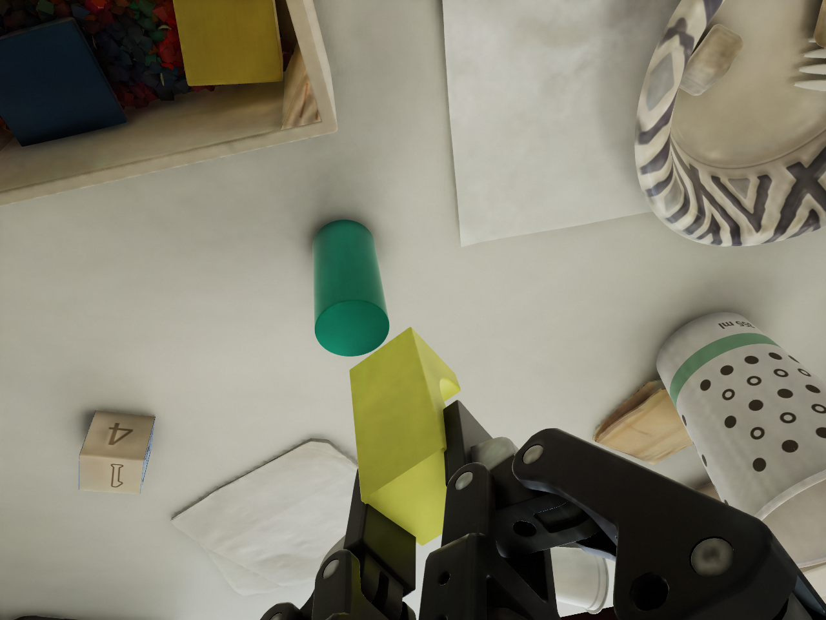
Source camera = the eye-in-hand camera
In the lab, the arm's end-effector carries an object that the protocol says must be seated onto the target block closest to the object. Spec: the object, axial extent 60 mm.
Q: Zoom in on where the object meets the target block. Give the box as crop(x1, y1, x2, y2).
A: crop(250, 240, 580, 570)
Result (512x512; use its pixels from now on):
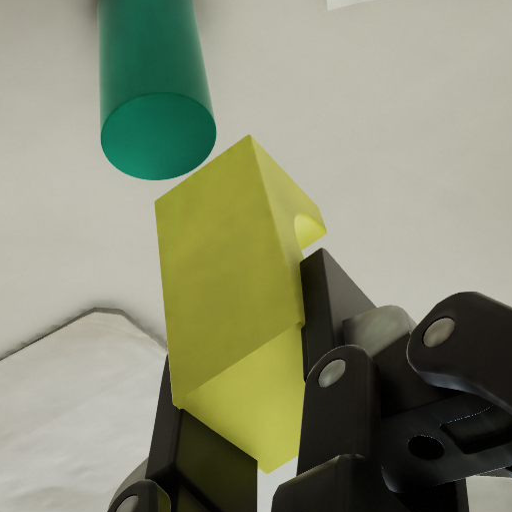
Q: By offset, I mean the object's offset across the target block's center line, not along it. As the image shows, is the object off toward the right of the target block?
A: Yes
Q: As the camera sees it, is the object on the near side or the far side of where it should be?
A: the far side
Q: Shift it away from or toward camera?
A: Toward
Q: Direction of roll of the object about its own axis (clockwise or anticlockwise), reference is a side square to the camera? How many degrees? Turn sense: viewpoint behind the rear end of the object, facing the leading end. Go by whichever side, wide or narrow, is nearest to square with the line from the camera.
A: 27° anticlockwise
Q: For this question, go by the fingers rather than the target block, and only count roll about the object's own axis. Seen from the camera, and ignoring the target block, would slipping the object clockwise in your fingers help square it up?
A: No
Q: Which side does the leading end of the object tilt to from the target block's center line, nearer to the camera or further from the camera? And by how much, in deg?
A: 7° further
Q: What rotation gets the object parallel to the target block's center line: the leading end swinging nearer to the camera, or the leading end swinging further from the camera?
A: nearer
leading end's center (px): [237, 204]
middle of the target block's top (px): [159, 138]
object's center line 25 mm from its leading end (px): [253, 274]
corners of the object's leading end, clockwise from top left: [152, 202], [249, 133], [319, 207], [226, 270]
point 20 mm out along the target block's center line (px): [165, 194]
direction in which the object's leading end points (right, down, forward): [-0.15, -0.51, 0.85]
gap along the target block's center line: 16.4 mm
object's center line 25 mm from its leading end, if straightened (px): [253, 284]
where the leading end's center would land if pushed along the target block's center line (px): [229, 159]
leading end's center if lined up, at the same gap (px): [163, 184]
